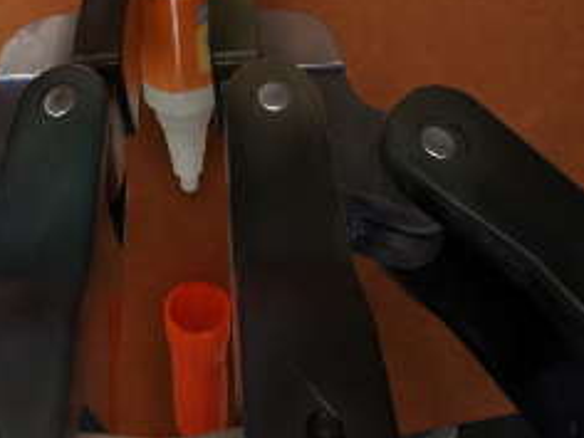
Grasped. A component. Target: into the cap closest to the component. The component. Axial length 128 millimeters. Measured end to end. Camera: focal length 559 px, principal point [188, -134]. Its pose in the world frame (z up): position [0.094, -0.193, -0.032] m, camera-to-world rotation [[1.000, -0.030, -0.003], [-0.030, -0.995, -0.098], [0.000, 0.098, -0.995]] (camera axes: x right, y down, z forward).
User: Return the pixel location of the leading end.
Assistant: [189, 187]

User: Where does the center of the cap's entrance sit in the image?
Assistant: [197, 307]

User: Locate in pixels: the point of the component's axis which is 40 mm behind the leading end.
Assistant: [177, 19]

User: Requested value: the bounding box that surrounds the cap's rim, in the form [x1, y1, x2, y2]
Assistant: [169, 283, 225, 333]

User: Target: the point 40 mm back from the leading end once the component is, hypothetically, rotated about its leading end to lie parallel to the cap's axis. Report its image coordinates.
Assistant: [183, 8]

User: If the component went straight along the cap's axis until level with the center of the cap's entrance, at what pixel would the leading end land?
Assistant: [193, 313]

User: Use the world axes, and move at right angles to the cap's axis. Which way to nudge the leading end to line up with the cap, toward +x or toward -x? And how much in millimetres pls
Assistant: +x, 0.9 mm

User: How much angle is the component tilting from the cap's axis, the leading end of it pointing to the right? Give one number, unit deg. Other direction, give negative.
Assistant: +2

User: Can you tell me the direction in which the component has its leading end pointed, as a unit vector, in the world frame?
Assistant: [0.03, -0.99, -0.13]

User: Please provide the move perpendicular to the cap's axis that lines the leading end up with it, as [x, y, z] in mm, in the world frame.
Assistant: [0.9, 0.0, -1.6]

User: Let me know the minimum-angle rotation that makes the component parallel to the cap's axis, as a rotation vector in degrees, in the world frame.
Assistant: [-8, 0, -2]

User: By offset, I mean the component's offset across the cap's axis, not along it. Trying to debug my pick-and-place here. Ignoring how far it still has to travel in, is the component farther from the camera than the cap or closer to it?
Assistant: Closer

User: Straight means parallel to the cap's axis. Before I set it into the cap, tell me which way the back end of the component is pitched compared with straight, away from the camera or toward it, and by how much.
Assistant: Toward the camera by 8°

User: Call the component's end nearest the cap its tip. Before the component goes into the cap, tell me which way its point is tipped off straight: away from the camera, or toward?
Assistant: Away
